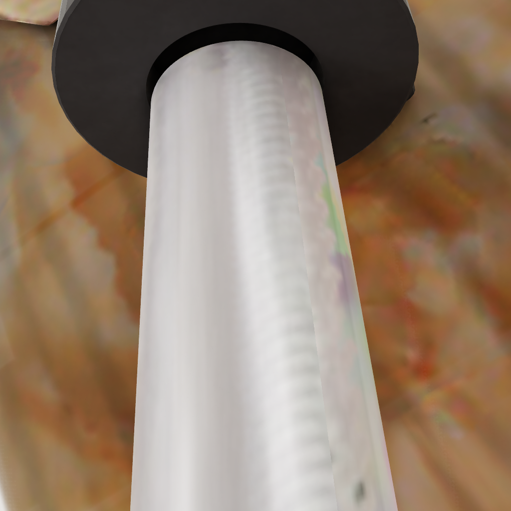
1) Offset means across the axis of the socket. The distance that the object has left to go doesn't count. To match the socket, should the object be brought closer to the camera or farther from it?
Closer

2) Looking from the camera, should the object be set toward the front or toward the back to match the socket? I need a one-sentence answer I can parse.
It should be set toward the front.
